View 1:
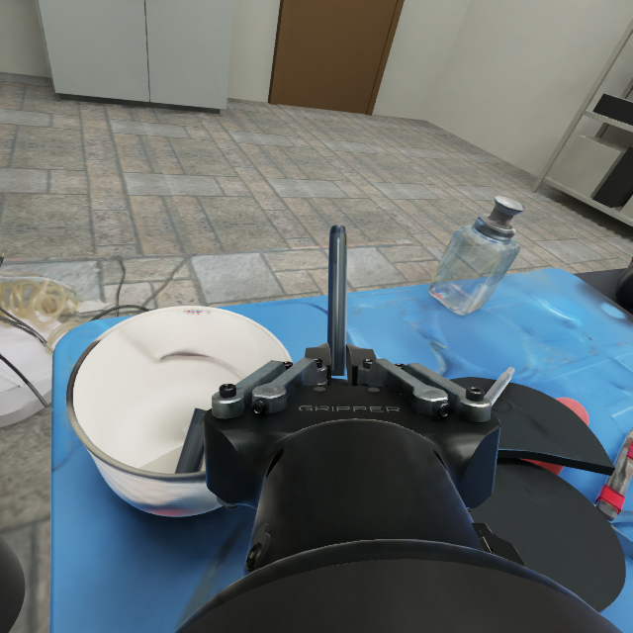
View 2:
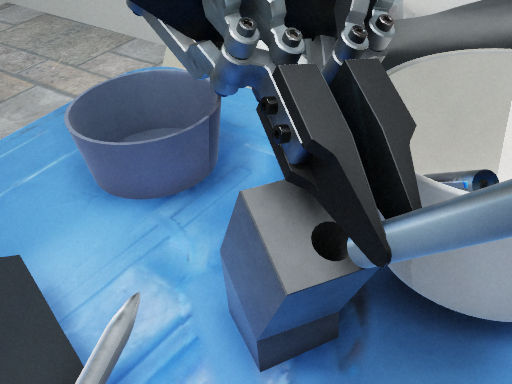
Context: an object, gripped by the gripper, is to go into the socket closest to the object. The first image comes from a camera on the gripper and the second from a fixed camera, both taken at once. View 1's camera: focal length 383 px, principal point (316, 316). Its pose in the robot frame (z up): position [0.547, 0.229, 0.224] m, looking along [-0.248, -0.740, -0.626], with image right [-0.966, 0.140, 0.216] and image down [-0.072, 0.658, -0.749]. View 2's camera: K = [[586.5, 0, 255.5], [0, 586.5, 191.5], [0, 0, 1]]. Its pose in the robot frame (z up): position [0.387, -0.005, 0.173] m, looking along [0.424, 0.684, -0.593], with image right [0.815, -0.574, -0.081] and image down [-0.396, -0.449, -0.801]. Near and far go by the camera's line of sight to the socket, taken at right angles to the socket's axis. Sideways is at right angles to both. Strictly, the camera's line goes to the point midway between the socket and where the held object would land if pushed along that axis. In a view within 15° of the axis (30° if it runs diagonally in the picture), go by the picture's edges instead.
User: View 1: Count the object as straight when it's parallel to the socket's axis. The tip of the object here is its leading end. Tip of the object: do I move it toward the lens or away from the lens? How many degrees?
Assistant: Away from the lens, 17.7°

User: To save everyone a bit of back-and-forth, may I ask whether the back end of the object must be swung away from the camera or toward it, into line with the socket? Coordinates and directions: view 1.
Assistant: Toward

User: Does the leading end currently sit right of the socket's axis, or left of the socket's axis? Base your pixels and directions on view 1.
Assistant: Left

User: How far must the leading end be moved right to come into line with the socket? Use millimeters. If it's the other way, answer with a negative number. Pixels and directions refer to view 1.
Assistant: 7.2

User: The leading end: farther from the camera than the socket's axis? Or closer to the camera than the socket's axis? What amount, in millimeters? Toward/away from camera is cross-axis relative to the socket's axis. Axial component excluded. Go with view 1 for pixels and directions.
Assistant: Farther, 5.1 mm

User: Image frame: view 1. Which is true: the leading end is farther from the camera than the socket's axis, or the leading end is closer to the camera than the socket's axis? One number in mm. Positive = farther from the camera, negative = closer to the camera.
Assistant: 5.1

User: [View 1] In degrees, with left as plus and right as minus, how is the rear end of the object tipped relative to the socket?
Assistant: +8.2°

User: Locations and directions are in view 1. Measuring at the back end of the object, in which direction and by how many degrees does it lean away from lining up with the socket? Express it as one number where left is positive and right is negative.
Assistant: +8.2°

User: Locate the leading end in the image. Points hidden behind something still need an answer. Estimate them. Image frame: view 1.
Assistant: (336, 375)

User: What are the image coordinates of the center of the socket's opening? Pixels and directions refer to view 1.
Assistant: (347, 386)

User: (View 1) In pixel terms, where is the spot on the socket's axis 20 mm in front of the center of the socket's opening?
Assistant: (352, 353)

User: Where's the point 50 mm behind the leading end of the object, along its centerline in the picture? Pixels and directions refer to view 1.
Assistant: (337, 292)

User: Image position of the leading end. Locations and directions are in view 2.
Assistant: (364, 248)

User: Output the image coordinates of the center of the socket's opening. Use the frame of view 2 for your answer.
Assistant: (332, 241)

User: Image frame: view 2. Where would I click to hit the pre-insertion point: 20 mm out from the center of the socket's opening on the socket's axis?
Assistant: (355, 207)

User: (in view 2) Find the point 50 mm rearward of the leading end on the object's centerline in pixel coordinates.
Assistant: (495, 212)

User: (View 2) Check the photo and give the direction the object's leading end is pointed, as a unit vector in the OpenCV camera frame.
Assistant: [-0.39, 0.23, 0.89]

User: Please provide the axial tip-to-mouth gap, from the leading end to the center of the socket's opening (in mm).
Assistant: 3.7 mm

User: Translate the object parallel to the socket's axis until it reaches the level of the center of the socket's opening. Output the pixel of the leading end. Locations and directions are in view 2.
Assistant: (360, 253)

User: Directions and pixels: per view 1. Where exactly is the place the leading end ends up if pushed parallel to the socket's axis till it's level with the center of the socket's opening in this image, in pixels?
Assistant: (335, 381)
